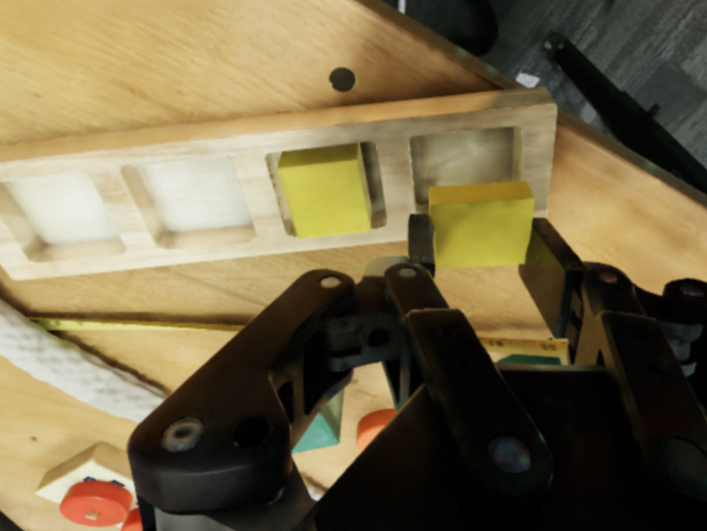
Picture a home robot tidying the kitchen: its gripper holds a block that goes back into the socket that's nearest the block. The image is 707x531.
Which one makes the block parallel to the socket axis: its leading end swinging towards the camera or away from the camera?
towards

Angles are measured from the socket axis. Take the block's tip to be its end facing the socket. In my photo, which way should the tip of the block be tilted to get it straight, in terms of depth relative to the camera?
Toward the camera

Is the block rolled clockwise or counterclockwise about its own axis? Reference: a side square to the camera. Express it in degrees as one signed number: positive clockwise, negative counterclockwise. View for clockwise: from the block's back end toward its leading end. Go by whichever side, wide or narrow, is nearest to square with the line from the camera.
11

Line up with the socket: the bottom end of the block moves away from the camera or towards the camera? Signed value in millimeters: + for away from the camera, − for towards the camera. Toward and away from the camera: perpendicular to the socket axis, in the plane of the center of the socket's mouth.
-2.4

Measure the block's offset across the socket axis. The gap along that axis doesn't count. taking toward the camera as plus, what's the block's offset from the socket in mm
-2.4 mm

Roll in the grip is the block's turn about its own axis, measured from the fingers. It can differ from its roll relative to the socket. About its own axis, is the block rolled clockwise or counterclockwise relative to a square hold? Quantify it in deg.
counterclockwise, 7°

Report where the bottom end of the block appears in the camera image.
(476, 216)

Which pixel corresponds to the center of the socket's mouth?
(466, 177)

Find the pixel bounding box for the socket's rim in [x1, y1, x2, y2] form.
[407, 124, 522, 224]

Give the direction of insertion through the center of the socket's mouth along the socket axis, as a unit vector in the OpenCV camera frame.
[-0.05, -0.56, 0.83]

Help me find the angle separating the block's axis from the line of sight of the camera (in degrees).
36°

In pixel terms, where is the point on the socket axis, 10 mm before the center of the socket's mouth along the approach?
(470, 192)

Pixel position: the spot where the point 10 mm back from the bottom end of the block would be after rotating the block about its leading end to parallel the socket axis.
(481, 235)

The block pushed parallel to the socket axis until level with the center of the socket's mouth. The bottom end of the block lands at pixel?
(467, 182)
